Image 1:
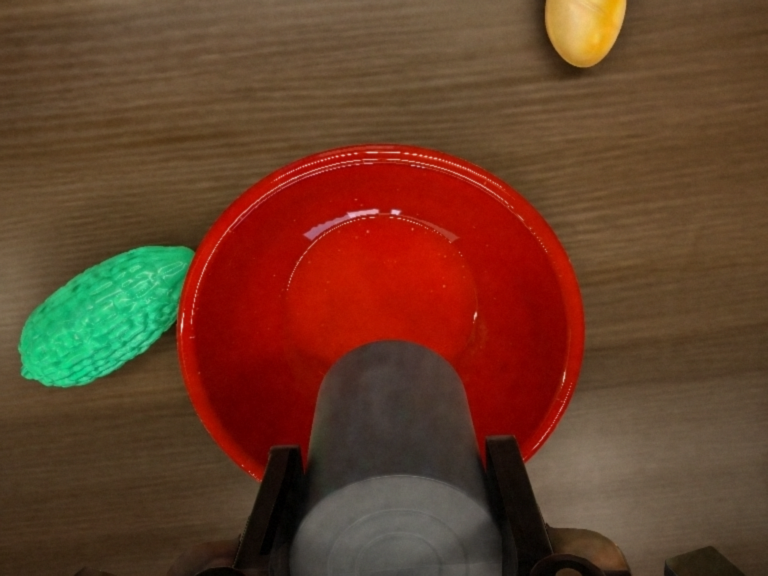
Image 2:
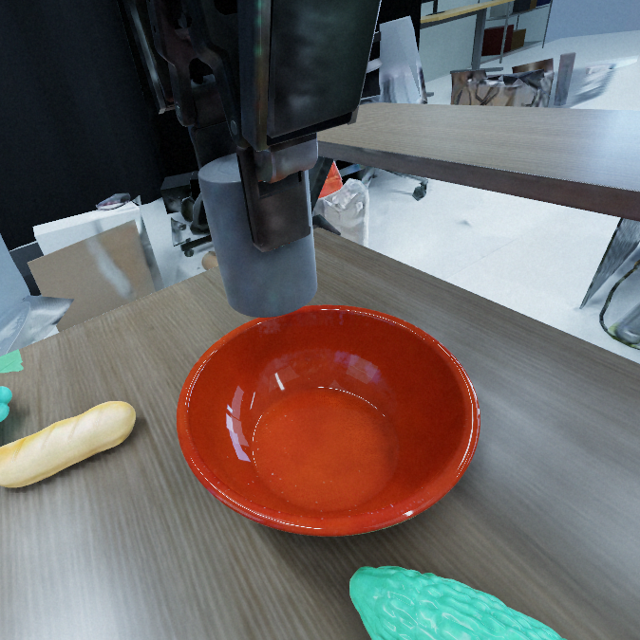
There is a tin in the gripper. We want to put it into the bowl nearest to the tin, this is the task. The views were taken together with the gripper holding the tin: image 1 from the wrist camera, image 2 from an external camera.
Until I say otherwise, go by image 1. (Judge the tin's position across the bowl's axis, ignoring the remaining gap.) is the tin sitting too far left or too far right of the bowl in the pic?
too far right
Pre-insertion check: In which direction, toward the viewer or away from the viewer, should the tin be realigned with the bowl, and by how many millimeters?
Away from the viewer, 15 mm
